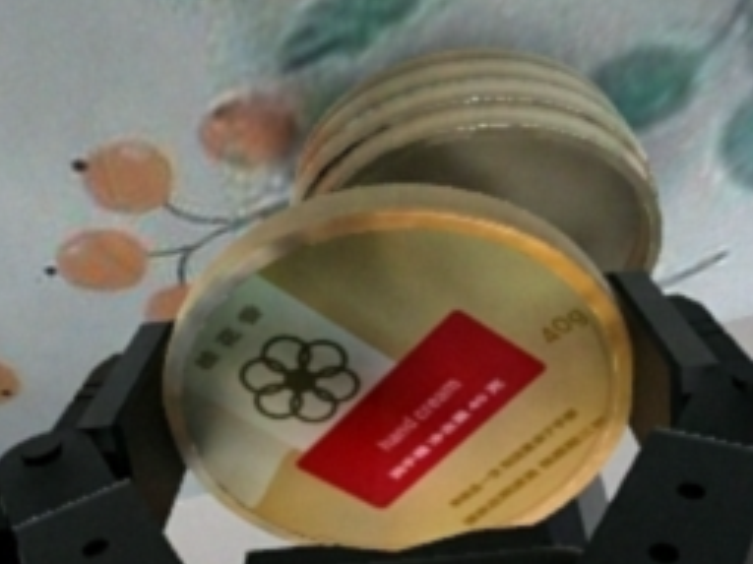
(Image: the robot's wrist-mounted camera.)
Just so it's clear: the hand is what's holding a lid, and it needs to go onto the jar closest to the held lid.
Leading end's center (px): [397, 378]
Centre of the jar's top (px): [477, 269]
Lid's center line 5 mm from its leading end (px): [399, 400]
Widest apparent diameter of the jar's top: 373 px
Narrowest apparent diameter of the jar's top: 245 px
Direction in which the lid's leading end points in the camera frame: [-0.02, -0.51, 0.86]
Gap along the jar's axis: 28.1 mm
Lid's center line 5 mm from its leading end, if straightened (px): [400, 404]
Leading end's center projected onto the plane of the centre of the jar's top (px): [385, 254]
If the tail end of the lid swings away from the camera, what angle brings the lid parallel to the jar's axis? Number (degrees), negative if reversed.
12.8
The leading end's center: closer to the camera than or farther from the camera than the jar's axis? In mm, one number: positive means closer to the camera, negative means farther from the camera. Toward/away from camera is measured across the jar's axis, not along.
8.2
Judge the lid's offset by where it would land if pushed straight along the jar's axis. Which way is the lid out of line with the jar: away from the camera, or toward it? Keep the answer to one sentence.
It is out of line toward the camera.
